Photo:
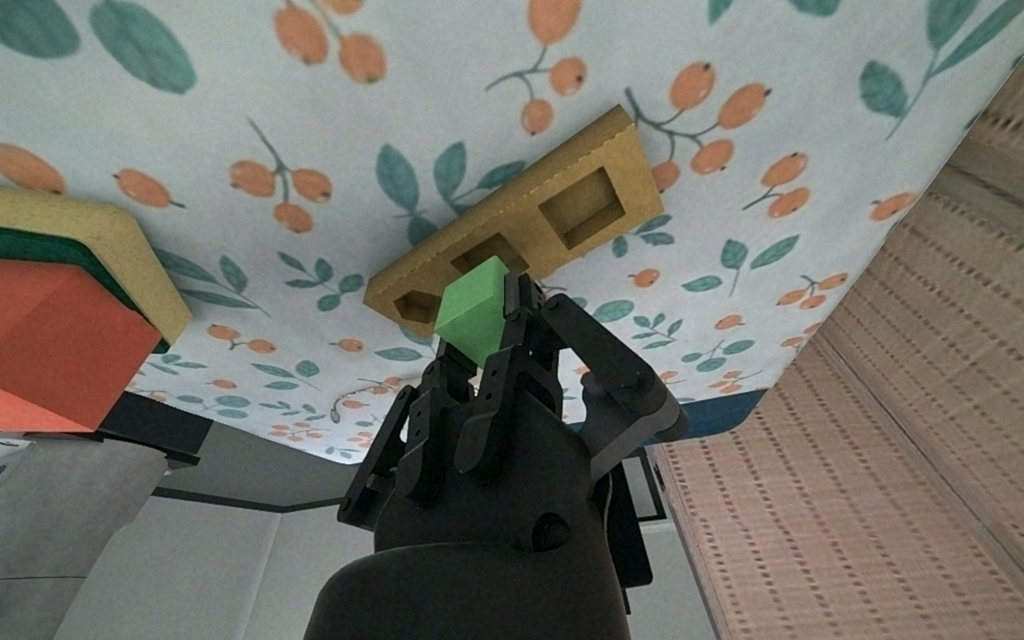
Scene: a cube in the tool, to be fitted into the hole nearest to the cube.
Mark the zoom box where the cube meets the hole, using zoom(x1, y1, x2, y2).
zoom(380, 200, 590, 410)
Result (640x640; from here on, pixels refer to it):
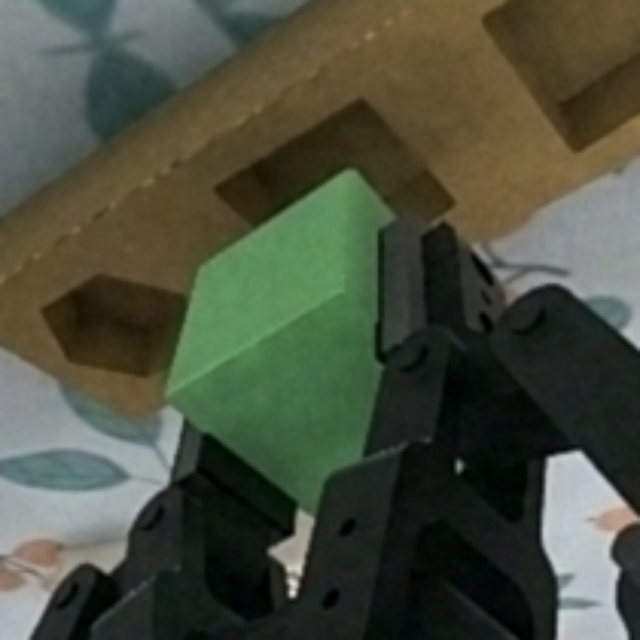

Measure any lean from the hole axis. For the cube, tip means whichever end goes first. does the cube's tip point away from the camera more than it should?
yes

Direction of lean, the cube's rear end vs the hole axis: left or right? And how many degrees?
Left, 4°

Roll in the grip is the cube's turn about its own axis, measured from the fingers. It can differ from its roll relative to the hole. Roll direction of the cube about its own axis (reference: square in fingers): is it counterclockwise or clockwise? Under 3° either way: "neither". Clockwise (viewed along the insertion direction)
neither

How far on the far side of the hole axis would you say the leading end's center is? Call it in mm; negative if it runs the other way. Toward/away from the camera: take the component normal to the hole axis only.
-2.8

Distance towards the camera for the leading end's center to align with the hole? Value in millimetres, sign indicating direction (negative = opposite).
-2.8
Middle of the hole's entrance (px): (341, 202)
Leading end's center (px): (334, 284)
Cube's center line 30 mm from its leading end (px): (326, 387)
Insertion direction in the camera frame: [-0.08, -0.78, 0.62]
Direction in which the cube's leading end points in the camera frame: [-0.01, -0.64, 0.77]
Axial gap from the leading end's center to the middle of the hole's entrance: 26.4 mm
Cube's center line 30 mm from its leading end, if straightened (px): (340, 410)
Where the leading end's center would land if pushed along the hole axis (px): (330, 192)
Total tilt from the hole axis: 12°
